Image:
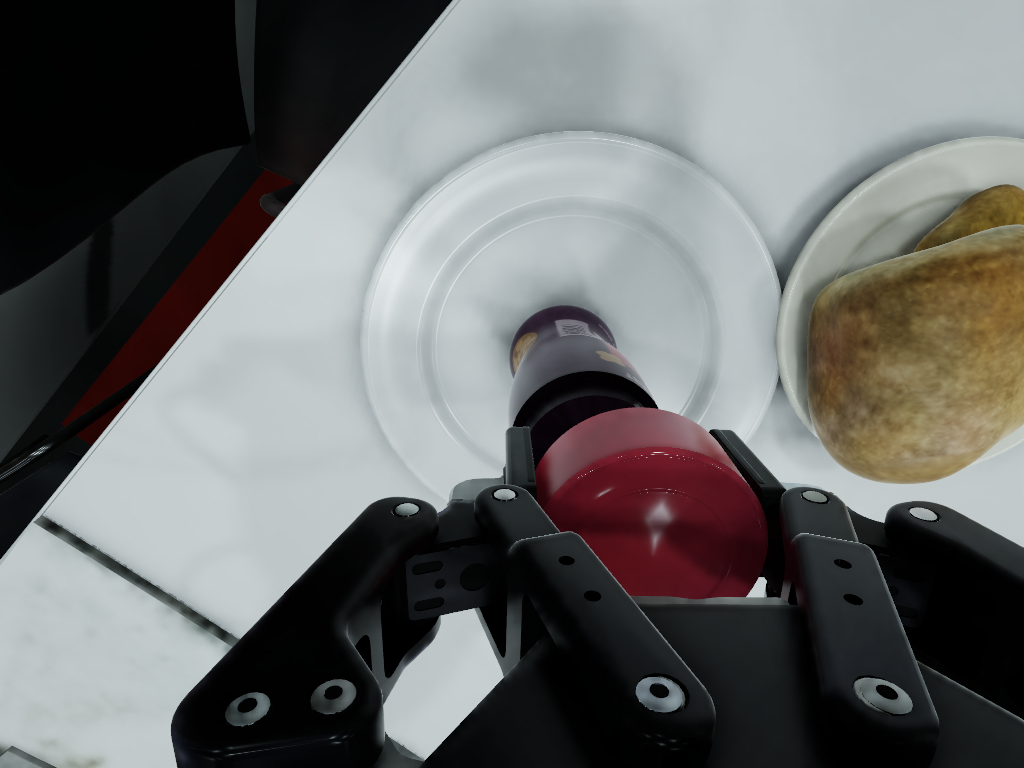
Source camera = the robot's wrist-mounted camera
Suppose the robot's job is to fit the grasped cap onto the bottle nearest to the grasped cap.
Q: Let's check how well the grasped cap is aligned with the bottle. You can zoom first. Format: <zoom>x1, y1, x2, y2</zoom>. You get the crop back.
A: <zoom>390, 230, 770, 610</zoom>
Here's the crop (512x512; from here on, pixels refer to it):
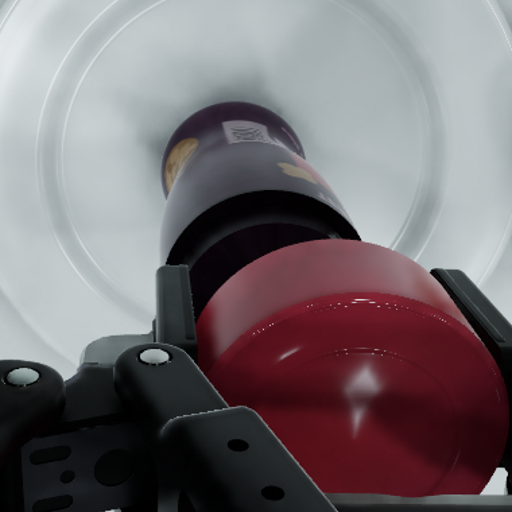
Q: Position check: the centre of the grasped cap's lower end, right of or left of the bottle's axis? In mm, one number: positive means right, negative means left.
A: 6.4
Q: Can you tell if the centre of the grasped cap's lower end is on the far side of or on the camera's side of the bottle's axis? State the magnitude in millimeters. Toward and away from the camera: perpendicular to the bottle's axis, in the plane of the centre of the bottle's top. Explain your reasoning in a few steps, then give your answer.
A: Leading end at (324, 365), bottle at (273, 312)
Gap along the axis ≈ 33.9 mm
Pushed straight on, it lands at (295, 285)
Its miss has a component of 19.1 px towards the camera
Scale that way ≈ 4.11 px/mm
Offset = 19.1 / 4.11 = 4.6 mm
=> camera's side, 4.6 mm
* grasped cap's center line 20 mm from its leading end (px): (348, 433)
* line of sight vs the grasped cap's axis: 33 degrees
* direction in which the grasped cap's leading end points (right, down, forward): [0.00, -0.36, 0.93]
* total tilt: 1 degree
